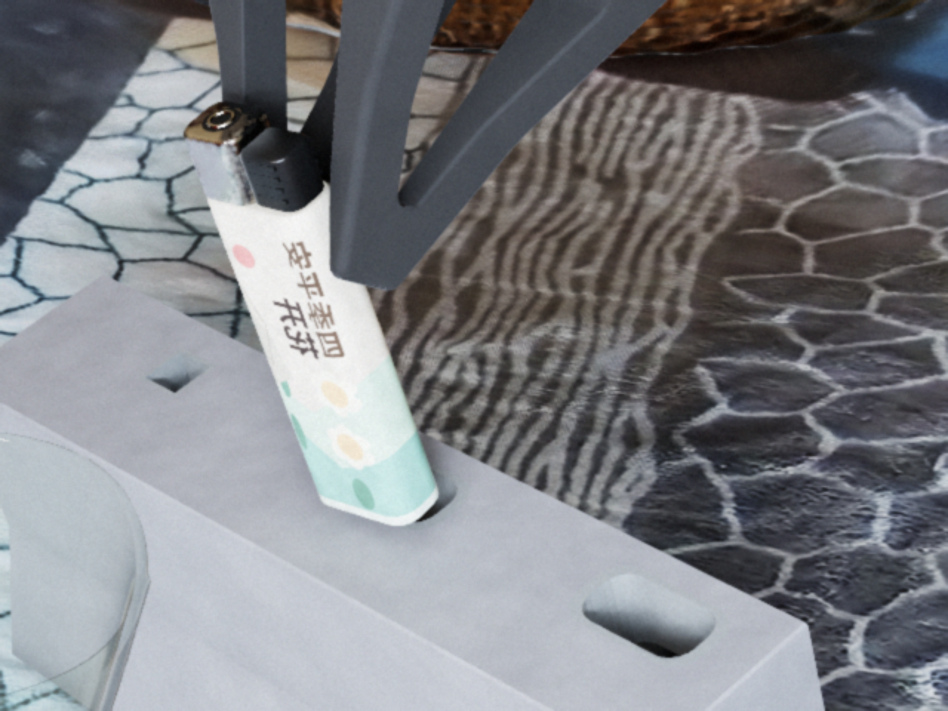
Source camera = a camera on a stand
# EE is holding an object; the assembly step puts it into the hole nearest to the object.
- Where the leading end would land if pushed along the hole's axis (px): (382, 505)
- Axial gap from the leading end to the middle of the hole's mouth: 2 mm
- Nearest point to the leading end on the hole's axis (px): (394, 477)
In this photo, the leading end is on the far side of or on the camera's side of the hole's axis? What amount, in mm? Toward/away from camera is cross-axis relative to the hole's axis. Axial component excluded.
4 mm to the camera's side
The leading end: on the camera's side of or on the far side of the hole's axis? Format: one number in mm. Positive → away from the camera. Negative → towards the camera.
-4
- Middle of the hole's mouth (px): (396, 485)
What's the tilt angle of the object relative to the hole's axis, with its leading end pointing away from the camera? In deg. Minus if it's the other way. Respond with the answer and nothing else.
-2
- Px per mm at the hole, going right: 5.6
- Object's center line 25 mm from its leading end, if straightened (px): (348, 389)
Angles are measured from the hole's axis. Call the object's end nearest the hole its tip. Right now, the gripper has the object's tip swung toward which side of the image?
Right
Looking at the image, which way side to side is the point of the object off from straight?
Right
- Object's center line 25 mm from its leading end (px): (340, 388)
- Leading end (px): (380, 497)
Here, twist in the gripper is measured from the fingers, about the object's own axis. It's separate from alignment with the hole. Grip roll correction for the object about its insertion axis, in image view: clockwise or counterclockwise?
clockwise
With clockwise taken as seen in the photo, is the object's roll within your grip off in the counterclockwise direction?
Yes
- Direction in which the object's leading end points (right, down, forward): [0.26, 0.78, 0.56]
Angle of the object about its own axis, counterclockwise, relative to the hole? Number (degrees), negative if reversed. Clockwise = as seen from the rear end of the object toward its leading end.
+7
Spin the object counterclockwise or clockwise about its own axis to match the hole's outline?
Clockwise
